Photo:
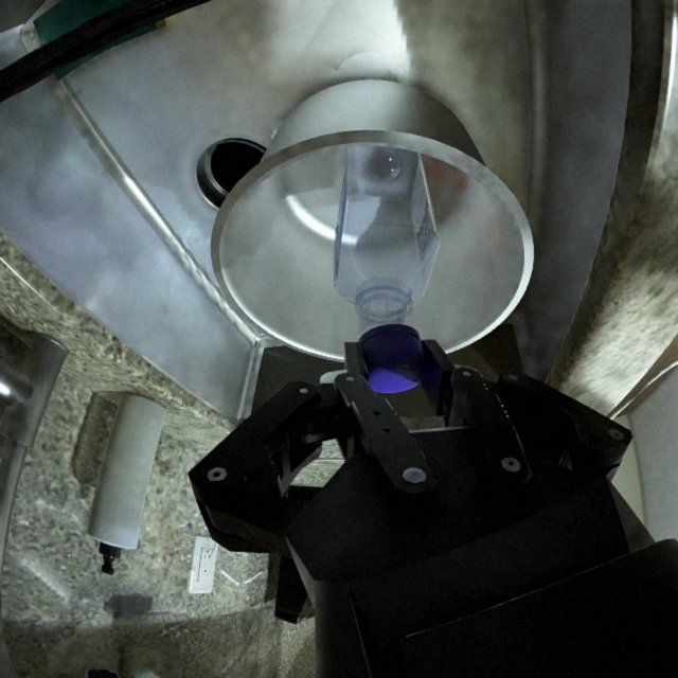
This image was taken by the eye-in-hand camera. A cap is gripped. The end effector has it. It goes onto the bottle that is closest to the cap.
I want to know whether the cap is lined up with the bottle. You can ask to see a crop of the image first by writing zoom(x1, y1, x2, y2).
zoom(330, 290, 440, 400)
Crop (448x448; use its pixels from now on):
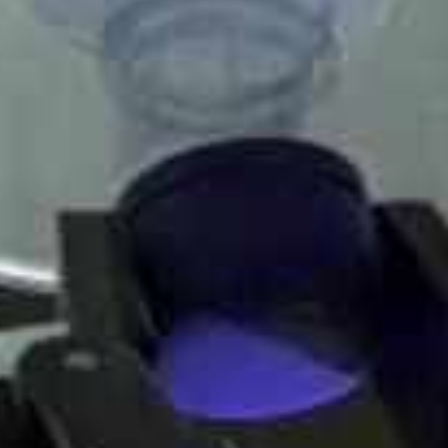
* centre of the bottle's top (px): [218, 194]
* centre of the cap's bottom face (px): [239, 211]
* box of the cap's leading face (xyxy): [111, 137, 365, 276]
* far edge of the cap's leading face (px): [238, 274]
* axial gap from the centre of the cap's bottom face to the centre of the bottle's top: 0.0027 m
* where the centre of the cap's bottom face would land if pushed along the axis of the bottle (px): [239, 193]

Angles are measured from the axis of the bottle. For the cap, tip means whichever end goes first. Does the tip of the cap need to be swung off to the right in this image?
Yes.

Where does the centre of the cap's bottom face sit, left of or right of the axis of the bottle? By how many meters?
right, 0.0026 m

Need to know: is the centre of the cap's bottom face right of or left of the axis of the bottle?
right
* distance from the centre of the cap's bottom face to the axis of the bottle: 0.0026 m
